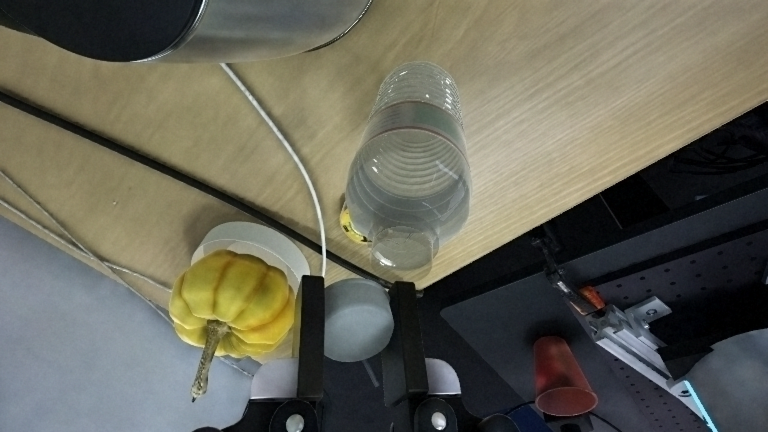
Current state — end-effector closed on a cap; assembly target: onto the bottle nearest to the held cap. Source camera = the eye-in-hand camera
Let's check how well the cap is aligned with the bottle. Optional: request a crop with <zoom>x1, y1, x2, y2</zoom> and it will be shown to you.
<zoom>240, 170, 460, 390</zoom>
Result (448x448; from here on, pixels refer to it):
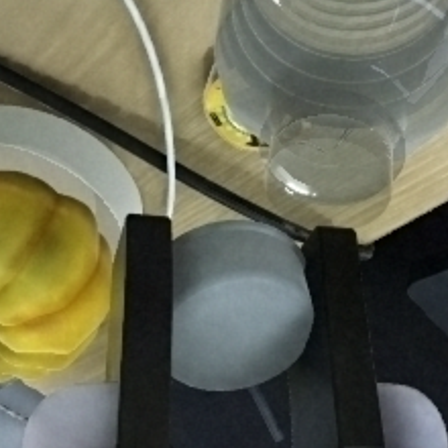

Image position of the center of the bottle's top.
[330, 162]

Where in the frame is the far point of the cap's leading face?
[222, 343]

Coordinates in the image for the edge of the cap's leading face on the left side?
[142, 287]

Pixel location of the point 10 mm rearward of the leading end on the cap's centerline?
[234, 326]

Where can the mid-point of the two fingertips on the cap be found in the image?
[230, 246]

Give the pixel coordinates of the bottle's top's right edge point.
[392, 173]

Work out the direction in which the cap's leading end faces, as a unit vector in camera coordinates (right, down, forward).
[-0.20, -0.48, 0.85]

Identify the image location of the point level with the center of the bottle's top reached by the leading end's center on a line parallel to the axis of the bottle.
[252, 171]

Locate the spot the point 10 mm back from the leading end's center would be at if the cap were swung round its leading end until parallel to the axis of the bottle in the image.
[215, 332]

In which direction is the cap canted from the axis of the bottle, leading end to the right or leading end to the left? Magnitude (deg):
17 degrees left

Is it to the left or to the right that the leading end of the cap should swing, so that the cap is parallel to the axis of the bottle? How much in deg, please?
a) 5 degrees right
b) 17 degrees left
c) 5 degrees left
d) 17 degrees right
d

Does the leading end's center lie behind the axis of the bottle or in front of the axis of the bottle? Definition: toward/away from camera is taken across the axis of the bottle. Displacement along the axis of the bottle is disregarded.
Behind

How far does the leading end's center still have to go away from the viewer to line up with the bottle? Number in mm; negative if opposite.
-6.2

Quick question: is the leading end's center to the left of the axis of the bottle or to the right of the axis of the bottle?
Left

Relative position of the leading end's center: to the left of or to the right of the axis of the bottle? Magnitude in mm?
15.6 mm left

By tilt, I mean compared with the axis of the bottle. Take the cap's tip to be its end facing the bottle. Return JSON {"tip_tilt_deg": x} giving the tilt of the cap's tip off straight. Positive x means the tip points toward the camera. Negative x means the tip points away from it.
{"tip_tilt_deg": -10}
